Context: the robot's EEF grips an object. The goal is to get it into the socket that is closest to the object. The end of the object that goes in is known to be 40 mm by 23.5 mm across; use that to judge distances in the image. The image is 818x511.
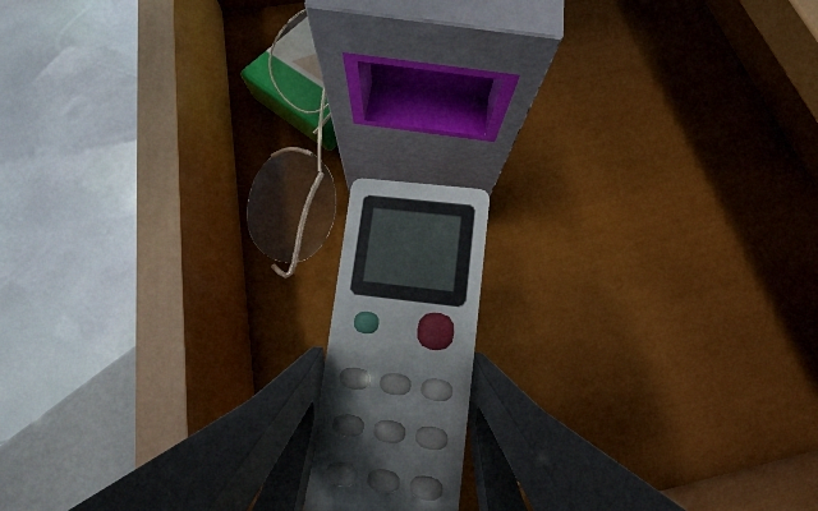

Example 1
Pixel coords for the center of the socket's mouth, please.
[427, 102]

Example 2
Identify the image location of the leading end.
[422, 196]

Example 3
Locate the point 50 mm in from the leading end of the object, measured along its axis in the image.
[402, 357]

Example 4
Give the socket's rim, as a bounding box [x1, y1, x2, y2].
[357, 61, 503, 136]

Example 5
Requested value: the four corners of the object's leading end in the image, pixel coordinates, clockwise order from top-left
[353, 177], [489, 189], [480, 212], [367, 201]

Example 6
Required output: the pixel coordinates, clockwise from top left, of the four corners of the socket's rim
[357, 61], [503, 79], [484, 136], [364, 120]

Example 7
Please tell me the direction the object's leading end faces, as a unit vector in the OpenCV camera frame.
[0.12, -0.98, 0.17]

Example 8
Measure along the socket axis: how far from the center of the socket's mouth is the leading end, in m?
0.033 m

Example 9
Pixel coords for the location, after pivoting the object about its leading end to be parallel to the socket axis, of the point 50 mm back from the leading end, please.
[399, 357]

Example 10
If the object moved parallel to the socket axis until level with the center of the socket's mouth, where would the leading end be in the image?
[434, 111]

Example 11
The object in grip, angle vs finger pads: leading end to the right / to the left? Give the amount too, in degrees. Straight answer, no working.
Right, 5 degrees

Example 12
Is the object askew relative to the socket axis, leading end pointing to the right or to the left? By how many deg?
Left, 1 degree

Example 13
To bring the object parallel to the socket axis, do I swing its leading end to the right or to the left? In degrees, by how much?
Right, 1 degree

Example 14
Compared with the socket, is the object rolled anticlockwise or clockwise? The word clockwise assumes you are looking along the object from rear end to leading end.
Anticlockwise

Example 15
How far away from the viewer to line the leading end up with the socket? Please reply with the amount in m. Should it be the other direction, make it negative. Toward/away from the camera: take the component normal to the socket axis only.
-0.004

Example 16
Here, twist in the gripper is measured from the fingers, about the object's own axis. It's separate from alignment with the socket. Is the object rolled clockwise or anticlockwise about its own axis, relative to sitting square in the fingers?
Anticlockwise

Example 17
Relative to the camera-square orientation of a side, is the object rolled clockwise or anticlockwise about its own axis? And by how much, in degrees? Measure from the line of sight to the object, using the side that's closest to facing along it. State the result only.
Anticlockwise, 5 degrees

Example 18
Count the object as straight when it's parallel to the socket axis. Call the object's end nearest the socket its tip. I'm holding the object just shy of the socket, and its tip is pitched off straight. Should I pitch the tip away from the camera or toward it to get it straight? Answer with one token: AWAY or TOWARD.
AWAY

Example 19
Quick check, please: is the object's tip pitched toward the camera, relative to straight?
Yes
